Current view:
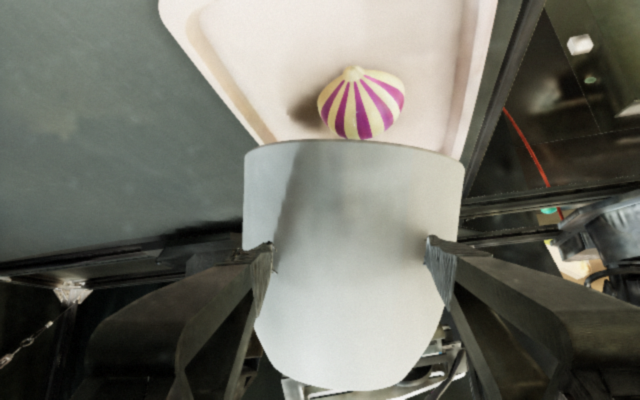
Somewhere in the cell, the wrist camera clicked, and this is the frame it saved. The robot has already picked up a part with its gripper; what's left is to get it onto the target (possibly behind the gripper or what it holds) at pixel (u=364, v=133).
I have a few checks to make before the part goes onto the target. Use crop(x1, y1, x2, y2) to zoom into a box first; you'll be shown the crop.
crop(200, 0, 580, 380)
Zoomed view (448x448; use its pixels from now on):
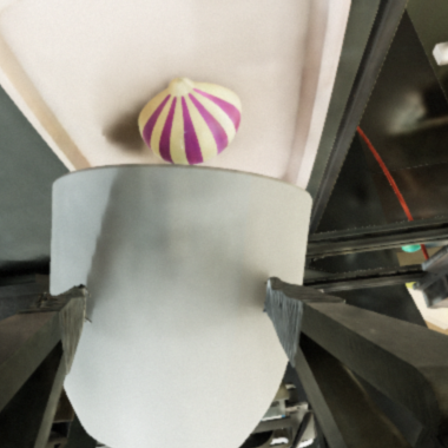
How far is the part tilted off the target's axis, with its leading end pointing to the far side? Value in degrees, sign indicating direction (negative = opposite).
-15
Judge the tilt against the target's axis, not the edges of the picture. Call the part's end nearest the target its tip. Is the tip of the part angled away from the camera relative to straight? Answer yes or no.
no
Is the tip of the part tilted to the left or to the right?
The tip is tilted to the right.
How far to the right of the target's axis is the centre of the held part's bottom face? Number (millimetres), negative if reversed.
-10
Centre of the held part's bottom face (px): [178, 197]
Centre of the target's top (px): [194, 157]
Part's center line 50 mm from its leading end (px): [171, 296]
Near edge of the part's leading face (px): [161, 159]
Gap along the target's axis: 23 mm
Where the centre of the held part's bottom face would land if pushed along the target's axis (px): [174, 158]
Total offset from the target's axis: 11 mm
